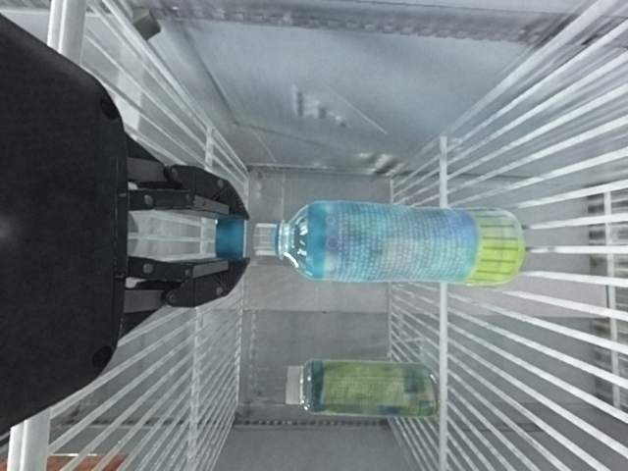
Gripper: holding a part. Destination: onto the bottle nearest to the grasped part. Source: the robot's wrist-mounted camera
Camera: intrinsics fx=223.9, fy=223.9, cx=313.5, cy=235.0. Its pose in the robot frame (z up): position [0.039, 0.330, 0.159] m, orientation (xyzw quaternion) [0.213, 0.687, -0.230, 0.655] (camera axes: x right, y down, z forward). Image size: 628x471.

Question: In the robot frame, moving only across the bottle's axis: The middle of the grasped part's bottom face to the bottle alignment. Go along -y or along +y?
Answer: -y
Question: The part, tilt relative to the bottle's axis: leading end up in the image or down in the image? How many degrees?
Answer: 1° up
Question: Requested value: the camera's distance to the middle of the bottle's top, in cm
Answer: 18.9 cm
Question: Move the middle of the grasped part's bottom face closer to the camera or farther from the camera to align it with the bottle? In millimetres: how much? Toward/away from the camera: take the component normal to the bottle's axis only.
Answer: Can't tell exactly from this view: probably between 1 mm closer and 15 mm farther. I'd look again from closer, or from another side.
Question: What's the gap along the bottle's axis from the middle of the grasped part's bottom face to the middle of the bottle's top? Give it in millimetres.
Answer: 10 mm
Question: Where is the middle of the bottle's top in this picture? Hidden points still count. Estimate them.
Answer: (257, 238)
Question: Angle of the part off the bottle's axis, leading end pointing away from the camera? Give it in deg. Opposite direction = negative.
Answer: 17
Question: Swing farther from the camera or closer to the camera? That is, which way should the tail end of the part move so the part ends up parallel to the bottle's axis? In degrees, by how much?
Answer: 17° farther
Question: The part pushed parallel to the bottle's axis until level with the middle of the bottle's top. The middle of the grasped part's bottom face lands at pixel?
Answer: (256, 239)
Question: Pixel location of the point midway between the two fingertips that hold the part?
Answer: (235, 238)
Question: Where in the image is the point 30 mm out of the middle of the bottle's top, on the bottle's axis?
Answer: (219, 237)
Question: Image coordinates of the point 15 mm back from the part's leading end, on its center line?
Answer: (223, 238)
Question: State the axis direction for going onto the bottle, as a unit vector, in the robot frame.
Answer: [0.00, 0.00, -1.00]
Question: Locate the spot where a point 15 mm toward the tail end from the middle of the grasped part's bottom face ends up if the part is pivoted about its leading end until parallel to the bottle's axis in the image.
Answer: (225, 238)
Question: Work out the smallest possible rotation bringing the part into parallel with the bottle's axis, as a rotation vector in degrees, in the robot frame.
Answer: [11, 13, 0]
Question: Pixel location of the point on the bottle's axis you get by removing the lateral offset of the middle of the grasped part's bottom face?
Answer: (244, 238)
